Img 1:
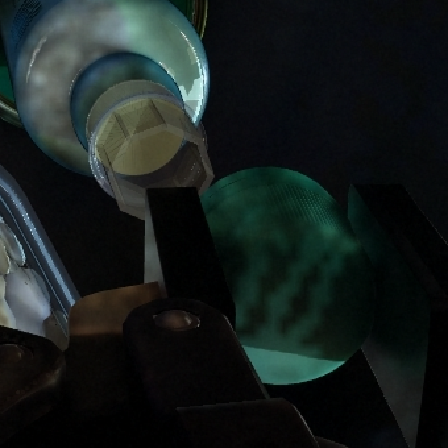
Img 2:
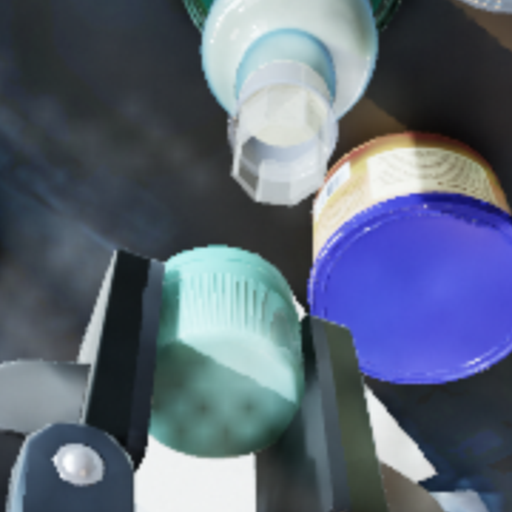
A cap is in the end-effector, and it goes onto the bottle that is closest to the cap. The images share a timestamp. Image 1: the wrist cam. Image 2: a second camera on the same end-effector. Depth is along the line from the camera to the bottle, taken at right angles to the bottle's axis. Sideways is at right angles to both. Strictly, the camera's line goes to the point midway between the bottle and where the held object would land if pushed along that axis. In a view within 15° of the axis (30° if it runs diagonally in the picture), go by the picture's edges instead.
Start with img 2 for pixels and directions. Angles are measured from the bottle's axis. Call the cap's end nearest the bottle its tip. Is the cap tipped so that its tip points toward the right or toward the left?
Its tip points toward the left.
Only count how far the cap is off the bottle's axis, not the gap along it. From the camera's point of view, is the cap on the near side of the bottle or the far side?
The far side.
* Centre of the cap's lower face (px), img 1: [261, 242]
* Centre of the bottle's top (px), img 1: [161, 175]
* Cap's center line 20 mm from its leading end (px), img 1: [287, 305]
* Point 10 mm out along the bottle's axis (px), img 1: [170, 193]
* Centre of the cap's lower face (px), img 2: [217, 310]
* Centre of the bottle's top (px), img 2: [279, 163]
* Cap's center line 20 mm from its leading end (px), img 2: [215, 397]
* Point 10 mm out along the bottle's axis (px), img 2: [278, 186]
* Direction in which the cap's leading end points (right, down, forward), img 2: [0.03, -0.58, 0.81]
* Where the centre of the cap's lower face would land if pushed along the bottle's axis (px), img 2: [239, 173]
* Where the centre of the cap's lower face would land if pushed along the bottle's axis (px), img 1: [196, 145]
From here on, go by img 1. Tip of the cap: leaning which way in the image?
Right
